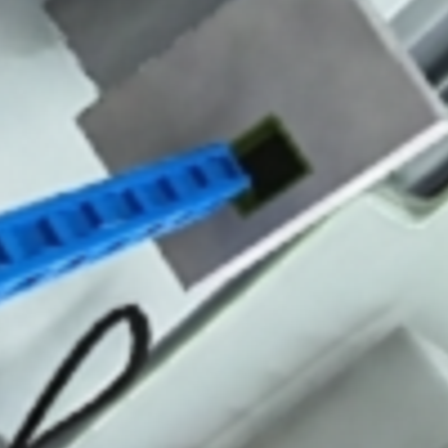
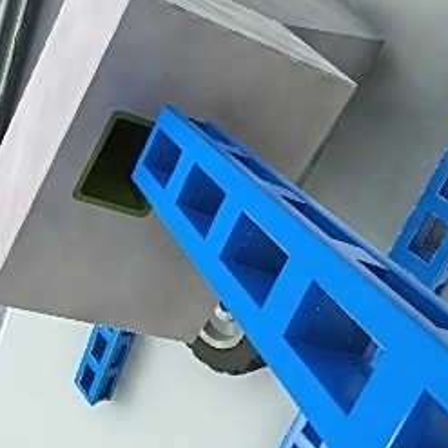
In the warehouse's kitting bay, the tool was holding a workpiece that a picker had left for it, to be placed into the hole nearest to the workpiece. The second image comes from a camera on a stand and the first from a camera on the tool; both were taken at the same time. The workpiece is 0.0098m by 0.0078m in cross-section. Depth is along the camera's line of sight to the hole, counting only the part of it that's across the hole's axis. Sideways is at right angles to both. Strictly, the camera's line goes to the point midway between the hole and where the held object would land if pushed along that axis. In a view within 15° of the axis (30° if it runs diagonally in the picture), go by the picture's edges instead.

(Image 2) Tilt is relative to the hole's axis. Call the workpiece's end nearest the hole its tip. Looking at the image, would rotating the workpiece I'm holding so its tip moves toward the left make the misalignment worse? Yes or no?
Yes
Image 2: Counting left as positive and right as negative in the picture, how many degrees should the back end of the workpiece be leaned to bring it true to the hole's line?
6°
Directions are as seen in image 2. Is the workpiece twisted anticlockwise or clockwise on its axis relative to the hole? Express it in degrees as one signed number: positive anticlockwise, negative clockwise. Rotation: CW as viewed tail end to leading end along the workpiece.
-1
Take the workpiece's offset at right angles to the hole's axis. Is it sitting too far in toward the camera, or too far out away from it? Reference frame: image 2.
Too far in toward the camera
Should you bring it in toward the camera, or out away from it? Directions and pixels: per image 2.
Out away from it
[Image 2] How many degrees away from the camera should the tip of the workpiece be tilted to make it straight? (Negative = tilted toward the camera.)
-8°
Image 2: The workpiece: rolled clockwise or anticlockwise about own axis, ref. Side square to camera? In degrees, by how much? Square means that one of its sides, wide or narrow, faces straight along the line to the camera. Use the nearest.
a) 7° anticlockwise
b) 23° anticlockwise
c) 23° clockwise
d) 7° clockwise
b
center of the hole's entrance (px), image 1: [258, 166]
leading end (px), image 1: [213, 178]
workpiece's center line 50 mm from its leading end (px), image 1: [63, 234]
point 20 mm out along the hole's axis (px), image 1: [226, 167]
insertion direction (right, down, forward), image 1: [0.40, -0.07, 0.92]
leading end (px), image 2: [174, 150]
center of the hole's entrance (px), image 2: [131, 166]
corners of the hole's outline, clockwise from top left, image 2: [117, 116], [184, 139], [143, 212], [78, 193]
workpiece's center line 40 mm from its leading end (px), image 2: [367, 348]
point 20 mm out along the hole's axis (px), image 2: [174, 265]
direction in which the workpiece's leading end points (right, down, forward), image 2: [-0.28, -0.32, 0.90]
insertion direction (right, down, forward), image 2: [-0.24, -0.48, 0.84]
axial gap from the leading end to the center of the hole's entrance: 4.8 mm
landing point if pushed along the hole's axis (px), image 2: [163, 132]
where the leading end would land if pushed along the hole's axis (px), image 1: [221, 178]
